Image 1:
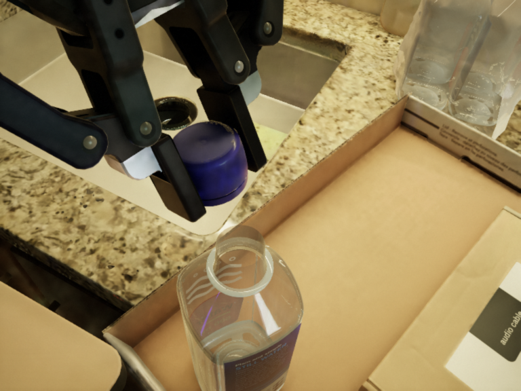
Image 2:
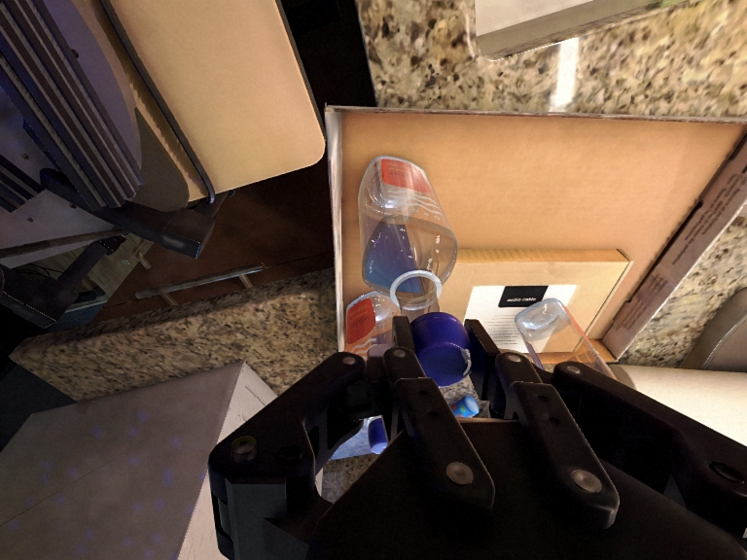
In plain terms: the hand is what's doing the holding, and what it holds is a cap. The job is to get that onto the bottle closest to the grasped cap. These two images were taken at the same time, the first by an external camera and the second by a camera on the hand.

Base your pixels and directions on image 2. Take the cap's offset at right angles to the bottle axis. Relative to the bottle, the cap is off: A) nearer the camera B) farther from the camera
A

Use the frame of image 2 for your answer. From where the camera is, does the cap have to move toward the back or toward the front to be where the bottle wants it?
back

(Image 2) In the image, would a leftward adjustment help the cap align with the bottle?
Yes

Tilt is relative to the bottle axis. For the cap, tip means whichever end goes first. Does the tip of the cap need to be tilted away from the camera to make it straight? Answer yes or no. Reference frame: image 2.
no
